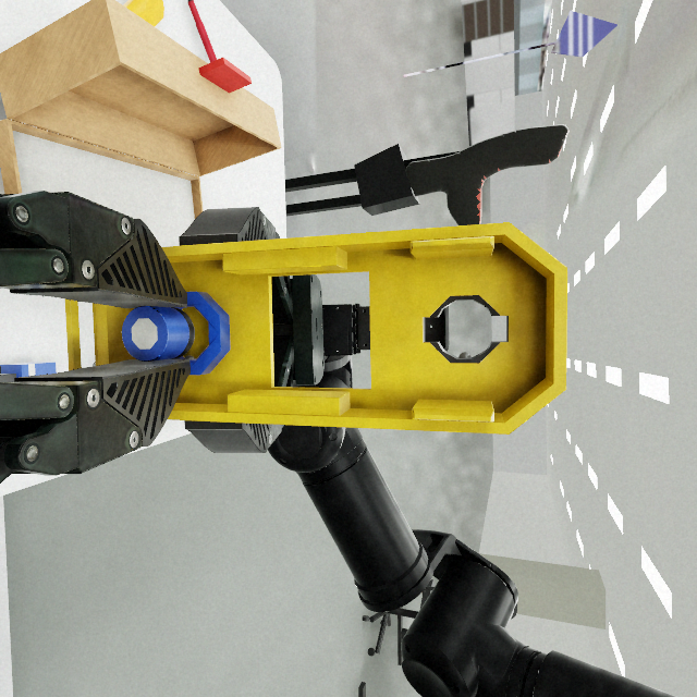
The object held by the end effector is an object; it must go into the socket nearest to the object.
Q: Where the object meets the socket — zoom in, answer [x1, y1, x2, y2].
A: [120, 280, 240, 400]
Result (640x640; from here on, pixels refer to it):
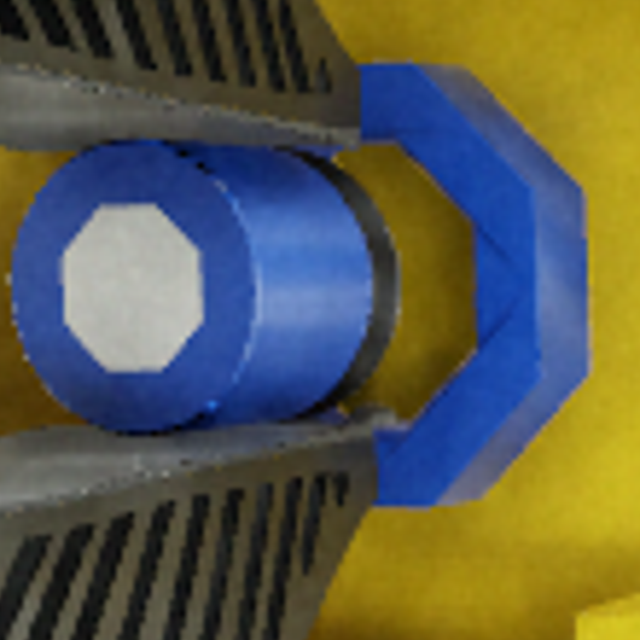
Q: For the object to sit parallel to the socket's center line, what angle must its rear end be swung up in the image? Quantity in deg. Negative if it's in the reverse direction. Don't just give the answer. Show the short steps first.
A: Leading end at (299, 283)
10 mm back along its center line: (217, 285)
If it were straight, that would be at (218, 287)
The difference has a component of 1.8 px up in the image
At about 12.94 px/mm, that's 1.8 / 12.94 = 0.1 mm
Its rear end leans asin(0.1 / 10) = 1° that way, so its leading end points down in the image
Answer: -1
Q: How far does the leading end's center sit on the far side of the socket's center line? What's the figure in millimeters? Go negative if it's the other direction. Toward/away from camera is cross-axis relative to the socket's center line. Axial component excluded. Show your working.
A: Leading end at (299, 283), socket at (340, 286)
Gap along the axis ≈ 0.6 mm
Pushed straight in, it lands at (303, 283)
Its miss has a component of 36.0 px away from the camera
Scale that way ≈ 10.68 px/mm
Offset = 36.0 / 10.68 = 3.4 mm
Answer: +3.4
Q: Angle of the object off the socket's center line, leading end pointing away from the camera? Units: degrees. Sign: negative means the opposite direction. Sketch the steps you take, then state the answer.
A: Leading end at (299, 283)
10 mm back along its center line: (217, 285)
If it were straight, that would be at (218, 287)
The difference has a component of 1.4 px away from the camera
At about 11.09 px/mm, that's 1.4 / 11.09 = 0.1 mm
Its rear end leans asin(0.1 / 10) = 1° that way, so its leading end points towards the camera
Answer: -1
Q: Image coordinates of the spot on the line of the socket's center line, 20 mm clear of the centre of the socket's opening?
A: (174, 294)
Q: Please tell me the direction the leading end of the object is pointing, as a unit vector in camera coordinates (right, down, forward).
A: [0.27, -0.05, 0.96]
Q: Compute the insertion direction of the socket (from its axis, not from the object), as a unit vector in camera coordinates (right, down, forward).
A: [0.26, -0.06, 0.96]
